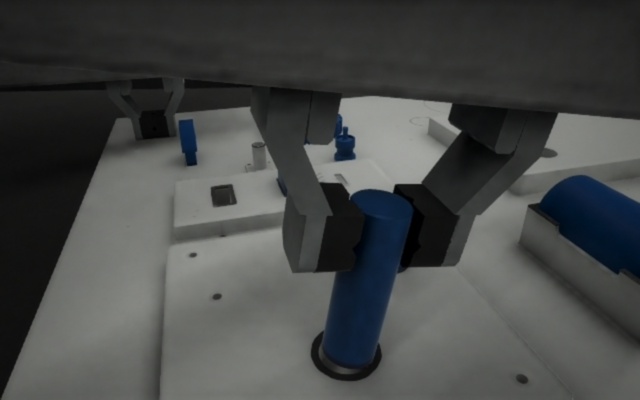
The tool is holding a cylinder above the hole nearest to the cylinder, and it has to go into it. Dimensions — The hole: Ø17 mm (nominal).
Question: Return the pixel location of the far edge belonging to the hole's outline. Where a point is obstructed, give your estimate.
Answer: (346, 331)
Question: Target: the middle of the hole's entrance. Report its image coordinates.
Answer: (346, 351)
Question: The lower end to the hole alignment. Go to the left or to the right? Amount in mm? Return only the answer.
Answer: left, 0.5 mm
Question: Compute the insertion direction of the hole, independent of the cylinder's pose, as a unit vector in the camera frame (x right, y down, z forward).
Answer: [0.01, 0.88, 0.47]
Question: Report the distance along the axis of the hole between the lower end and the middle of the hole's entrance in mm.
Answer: 4.3 mm
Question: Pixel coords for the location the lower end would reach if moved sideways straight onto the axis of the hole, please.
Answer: (346, 341)
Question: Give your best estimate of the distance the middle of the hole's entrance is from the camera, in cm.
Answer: 14.5 cm
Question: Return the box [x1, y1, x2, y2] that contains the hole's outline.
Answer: [319, 331, 374, 373]
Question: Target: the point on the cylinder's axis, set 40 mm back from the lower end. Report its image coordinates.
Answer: (373, 234)
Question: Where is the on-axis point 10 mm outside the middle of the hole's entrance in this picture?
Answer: (346, 327)
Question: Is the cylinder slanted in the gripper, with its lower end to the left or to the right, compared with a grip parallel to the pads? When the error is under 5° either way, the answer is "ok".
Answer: ok
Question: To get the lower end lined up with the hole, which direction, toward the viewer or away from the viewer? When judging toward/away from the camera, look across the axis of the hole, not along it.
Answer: away
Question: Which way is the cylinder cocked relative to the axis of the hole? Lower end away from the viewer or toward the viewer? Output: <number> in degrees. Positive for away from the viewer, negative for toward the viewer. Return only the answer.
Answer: -3.1
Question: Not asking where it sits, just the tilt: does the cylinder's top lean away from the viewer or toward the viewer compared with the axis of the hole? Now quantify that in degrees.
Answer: away, 3.1°
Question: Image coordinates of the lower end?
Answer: (347, 349)
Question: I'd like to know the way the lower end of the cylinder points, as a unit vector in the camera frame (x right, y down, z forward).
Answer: [-0.14, 0.89, 0.43]
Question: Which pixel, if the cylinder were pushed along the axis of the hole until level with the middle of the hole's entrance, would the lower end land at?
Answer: (347, 359)
